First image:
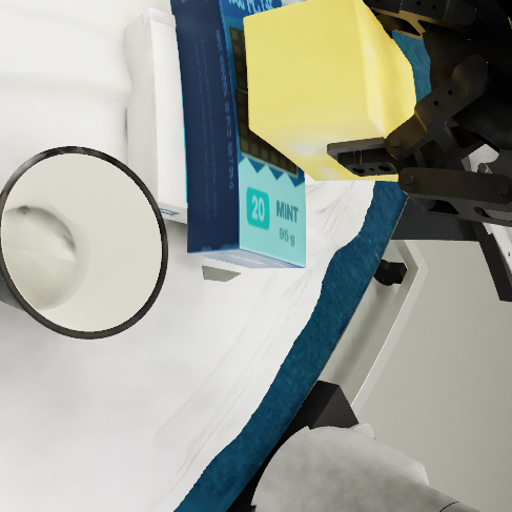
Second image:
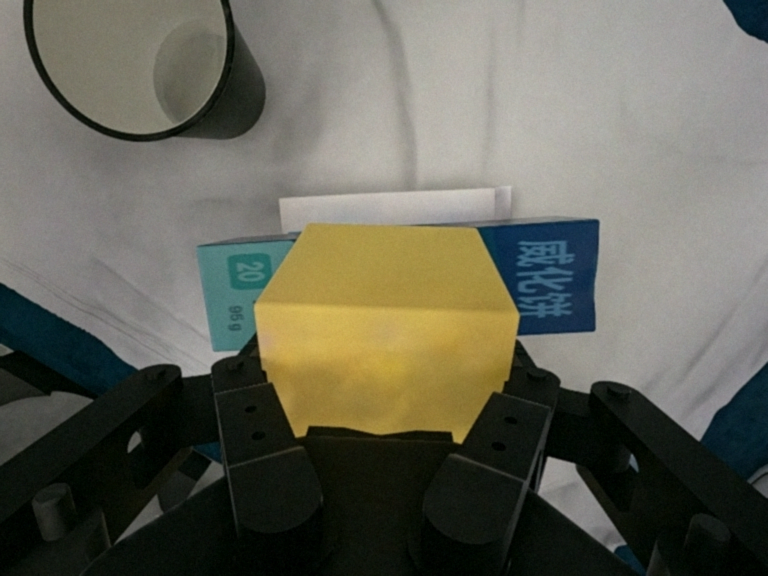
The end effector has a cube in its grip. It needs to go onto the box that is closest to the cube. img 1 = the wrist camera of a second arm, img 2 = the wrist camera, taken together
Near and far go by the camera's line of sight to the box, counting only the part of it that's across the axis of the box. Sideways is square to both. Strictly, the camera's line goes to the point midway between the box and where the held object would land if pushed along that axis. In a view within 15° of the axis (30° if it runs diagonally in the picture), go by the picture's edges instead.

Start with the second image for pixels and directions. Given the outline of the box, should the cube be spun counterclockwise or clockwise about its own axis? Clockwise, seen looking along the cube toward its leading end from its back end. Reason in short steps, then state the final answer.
Across its leading end, its midline runs from x=311, y=296 to x=467, y=302
Matched to the box, that would run from x=312, y=303 to x=467, y=295
So it's rolled about 6° clockwise
Answer: counterclockwise

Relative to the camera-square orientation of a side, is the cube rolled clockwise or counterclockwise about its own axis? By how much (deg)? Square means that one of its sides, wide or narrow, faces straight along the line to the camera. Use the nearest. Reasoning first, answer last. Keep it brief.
Across its leading end, its midline runs from x=311, y=296 to x=467, y=302
Square to the camera, that would run from x=311, y=295 to x=466, y=303
So it's rolled about 1° counterclockwise
Answer: counterclockwise, 1°

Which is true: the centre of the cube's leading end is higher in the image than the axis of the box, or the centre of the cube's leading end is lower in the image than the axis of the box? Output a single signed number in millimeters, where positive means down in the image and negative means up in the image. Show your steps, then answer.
Leading end at x=389, y=299, box at x=396, y=289
Gap along the axis ≈ 10.7 mm
Pushed straight on, it lands at x=389, y=294
Its miss has a component of 4.8 px down in the image
Scale that way ≈ 2.05 px/mm
Offset = 4.8 / 2.05 = 2.3 mm
Answer: 2.3

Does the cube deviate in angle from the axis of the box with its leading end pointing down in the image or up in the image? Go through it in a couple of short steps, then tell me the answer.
Leading end at x=389, y=299
50 mm back along its center line: x=385, y=368
If it were straight, that would be at x=384, y=334
The difference has a component of 35.3 px down in the image
At about 2.82 px/mm, that's 35.3 / 2.82 = 12.5 mm
Its back end leans asin(12.5 / 50) = 14° that way, so its leading end points up in the image
Answer: up

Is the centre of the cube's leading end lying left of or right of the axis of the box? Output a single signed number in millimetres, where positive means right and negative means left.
-3.0

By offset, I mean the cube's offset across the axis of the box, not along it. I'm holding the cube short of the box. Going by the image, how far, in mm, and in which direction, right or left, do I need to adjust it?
3.0 mm, right

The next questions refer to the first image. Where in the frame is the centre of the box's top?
x=267, y=98

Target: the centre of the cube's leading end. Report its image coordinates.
x=283, y=100

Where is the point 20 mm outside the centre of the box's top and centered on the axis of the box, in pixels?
x=290, y=90

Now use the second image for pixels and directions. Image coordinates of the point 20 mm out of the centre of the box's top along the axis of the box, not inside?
x=395, y=299

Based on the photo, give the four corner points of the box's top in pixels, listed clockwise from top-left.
x=194, y=245, x=601, y=218, x=597, y=333, x=211, y=353

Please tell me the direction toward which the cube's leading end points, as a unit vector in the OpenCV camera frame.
[0.03, -0.44, 0.90]

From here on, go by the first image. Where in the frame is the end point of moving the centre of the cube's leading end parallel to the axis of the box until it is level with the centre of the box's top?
x=271, y=104

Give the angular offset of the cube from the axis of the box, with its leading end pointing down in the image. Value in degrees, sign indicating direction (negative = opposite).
-8

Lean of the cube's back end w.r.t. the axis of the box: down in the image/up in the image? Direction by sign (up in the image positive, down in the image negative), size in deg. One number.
-8
